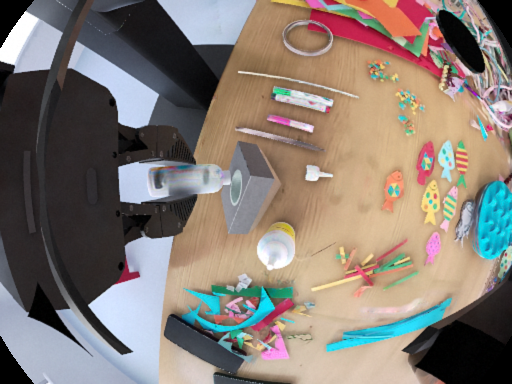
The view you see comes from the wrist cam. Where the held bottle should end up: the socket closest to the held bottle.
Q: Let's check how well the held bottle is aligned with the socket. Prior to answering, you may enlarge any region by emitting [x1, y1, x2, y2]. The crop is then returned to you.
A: [100, 110, 270, 280]
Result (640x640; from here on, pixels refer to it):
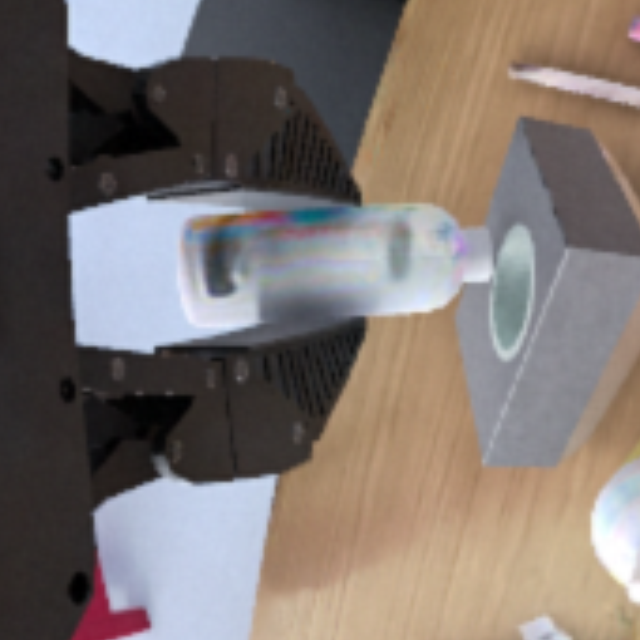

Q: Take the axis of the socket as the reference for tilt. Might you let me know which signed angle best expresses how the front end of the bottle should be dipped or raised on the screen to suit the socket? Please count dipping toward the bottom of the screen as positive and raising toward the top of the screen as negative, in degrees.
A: +9°

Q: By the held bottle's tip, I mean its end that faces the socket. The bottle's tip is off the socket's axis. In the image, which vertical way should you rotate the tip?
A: Down

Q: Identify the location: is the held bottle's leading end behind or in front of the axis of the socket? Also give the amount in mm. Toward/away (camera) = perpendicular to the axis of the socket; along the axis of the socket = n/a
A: Can't tell exactly from this view: probably between 1.0 mm behind and 16.0 mm behind. A closer look or another angle would help.

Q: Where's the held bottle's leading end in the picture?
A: (486, 254)

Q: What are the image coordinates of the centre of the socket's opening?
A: (510, 292)

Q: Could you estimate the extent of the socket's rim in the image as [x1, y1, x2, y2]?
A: [493, 234, 530, 349]

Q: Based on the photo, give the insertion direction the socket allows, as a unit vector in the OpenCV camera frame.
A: [0.91, 0.09, 0.40]

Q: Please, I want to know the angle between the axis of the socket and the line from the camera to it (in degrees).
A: 72 deg

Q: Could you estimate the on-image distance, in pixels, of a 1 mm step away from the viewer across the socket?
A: 1.1

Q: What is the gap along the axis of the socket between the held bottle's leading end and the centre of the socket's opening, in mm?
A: 5.5 mm

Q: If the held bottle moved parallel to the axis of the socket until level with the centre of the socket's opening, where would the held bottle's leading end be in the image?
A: (504, 256)

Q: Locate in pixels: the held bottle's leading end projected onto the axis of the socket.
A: (492, 290)

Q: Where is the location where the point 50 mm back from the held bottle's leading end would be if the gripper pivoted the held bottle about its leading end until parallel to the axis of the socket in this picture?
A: (314, 234)
